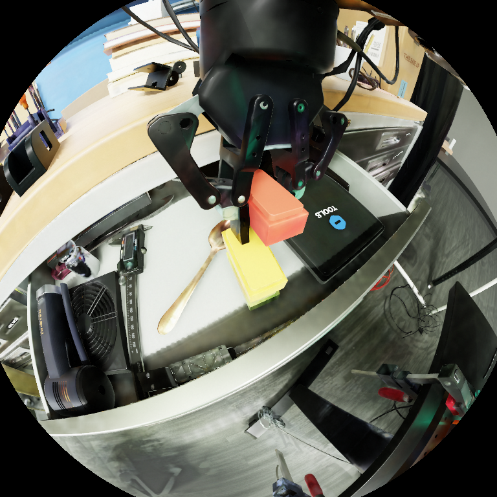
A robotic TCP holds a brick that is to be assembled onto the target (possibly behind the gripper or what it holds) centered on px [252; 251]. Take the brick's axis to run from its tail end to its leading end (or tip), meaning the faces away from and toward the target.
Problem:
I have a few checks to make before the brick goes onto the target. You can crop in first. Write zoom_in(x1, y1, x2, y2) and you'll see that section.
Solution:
zoom_in(200, 140, 390, 330)
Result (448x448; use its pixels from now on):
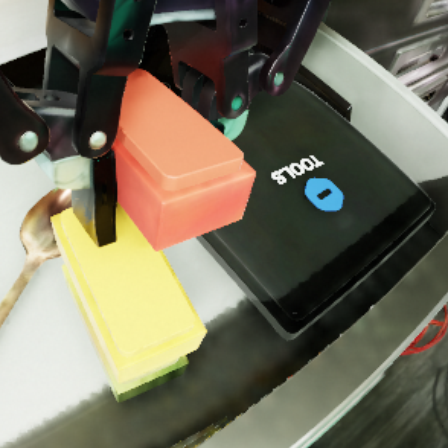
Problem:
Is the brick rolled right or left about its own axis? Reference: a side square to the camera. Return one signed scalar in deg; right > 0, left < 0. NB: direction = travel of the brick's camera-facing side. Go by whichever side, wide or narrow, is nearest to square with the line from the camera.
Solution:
34
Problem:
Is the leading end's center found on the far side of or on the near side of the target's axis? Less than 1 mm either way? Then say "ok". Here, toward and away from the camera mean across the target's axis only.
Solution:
Far side
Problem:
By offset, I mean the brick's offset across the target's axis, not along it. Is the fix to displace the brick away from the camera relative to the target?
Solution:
No
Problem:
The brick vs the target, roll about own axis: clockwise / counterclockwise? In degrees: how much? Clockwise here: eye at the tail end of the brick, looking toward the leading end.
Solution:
4 degrees counterclockwise
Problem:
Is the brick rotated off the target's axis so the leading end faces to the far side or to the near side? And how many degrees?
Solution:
11 degrees to the near side
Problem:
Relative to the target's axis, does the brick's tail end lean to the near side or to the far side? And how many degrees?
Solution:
11 degrees to the far side
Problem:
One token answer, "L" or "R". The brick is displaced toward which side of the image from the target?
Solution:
R
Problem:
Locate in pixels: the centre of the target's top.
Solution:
(123, 263)
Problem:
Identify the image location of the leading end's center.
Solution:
(147, 172)
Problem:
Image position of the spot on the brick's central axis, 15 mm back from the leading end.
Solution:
(151, 135)
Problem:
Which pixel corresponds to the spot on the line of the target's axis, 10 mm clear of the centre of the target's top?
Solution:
(124, 248)
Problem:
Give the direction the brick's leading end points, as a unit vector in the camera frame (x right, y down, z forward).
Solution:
[-0.04, 0.65, 0.76]
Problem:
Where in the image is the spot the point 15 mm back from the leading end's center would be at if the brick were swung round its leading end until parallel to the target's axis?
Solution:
(150, 141)
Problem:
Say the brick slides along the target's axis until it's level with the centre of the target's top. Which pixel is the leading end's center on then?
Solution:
(144, 202)
